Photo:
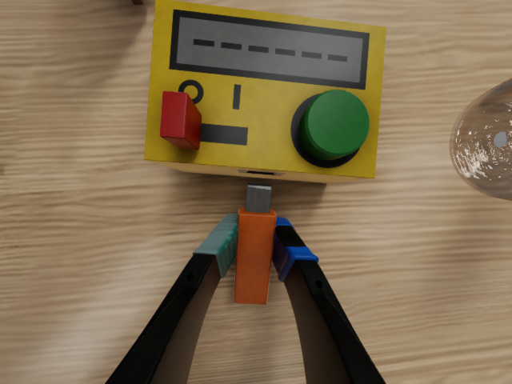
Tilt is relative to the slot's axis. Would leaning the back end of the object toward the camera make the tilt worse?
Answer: No
